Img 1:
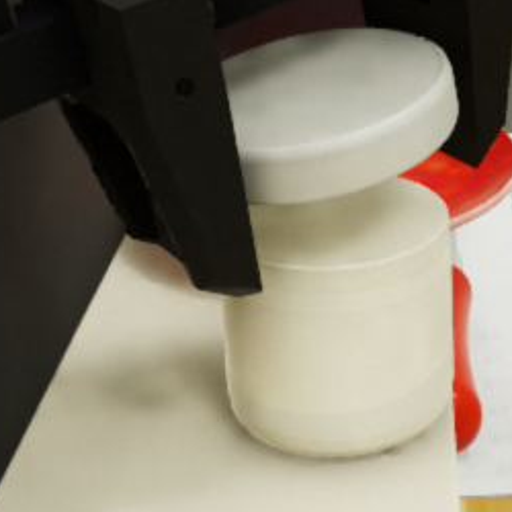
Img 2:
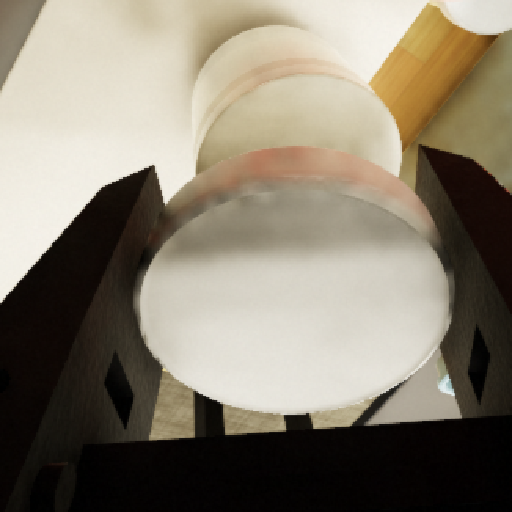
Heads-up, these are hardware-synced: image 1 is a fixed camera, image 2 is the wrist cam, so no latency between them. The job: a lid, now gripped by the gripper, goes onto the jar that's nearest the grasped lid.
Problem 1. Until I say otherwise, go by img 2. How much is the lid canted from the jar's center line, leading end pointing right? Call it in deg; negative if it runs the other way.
10
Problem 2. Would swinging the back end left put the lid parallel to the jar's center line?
no
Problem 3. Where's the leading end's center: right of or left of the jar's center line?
left
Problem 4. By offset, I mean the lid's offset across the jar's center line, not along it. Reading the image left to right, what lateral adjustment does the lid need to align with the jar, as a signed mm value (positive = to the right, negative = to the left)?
+6.9 mm
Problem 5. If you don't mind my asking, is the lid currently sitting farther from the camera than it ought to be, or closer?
farther
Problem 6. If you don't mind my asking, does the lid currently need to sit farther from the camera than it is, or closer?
closer
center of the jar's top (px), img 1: (333, 214)
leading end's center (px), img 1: (319, 132)
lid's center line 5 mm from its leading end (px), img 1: (313, 104)
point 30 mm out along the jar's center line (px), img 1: (326, 45)
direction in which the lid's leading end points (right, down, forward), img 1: [0.16, 0.90, 0.40]
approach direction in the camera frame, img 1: [0.02, 0.95, 0.30]
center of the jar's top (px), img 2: (303, 173)
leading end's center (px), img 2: (294, 271)
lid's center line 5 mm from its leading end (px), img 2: (294, 296)
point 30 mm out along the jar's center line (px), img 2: (354, 294)
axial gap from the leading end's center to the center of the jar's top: 18.1 mm
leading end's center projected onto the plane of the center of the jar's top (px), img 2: (274, 203)
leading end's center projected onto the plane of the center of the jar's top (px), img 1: (324, 235)
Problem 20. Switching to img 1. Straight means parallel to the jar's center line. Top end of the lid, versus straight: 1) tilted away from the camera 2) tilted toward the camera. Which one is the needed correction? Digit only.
1
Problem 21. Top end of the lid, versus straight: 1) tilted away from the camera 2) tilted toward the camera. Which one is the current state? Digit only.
2
